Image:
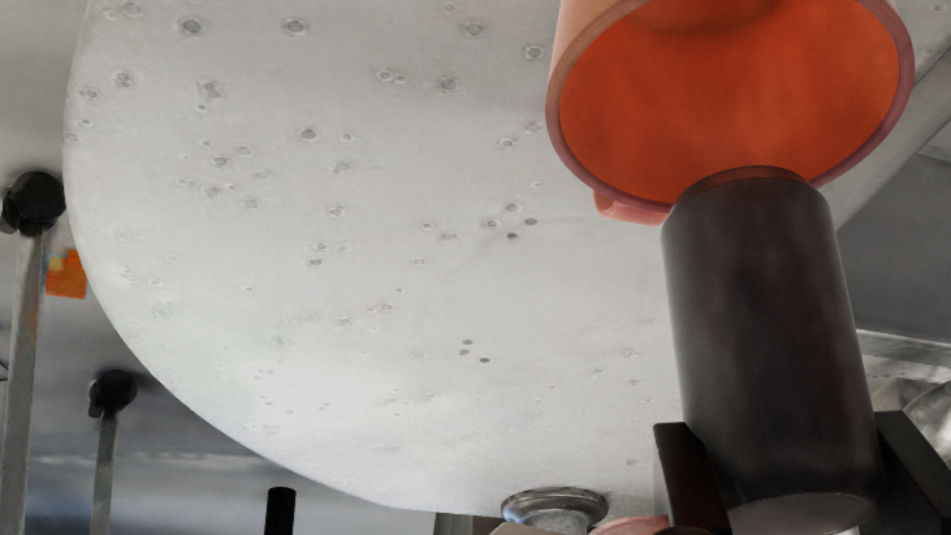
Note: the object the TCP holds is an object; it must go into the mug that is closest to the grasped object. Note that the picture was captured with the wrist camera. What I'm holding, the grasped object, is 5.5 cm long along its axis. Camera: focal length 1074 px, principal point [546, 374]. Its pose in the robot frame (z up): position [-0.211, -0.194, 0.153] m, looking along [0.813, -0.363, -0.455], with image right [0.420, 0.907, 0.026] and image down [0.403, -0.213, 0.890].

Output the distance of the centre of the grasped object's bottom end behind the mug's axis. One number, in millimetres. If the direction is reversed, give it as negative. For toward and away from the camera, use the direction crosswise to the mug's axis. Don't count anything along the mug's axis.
+17

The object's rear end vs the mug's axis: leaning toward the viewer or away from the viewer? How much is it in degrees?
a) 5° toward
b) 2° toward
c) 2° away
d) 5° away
c

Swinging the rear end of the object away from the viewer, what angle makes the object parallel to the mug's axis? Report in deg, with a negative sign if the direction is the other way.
-2

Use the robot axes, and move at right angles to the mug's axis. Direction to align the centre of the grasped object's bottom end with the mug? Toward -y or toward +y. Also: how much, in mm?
3 mm +y

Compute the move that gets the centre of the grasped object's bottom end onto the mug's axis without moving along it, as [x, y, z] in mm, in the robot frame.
[-16.6, 3.1, 0.0]

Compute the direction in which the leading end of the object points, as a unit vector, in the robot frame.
[-0.03, -0.02, -1.00]

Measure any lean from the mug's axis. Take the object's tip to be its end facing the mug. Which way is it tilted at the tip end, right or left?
left

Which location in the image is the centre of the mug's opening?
[726, 110]

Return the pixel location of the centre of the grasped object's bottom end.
[740, 208]

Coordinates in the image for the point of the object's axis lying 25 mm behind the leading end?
[763, 339]

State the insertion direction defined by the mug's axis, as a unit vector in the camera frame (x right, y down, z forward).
[-0.03, -0.89, 0.46]

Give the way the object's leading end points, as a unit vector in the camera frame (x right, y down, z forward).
[-0.06, -0.90, 0.44]

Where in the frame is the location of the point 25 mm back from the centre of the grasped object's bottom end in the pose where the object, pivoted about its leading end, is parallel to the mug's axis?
[758, 338]

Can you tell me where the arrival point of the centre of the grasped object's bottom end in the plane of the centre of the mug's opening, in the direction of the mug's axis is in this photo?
[736, 175]

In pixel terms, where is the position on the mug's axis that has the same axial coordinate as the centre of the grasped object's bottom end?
[731, 145]

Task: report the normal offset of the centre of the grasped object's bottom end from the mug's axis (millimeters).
17
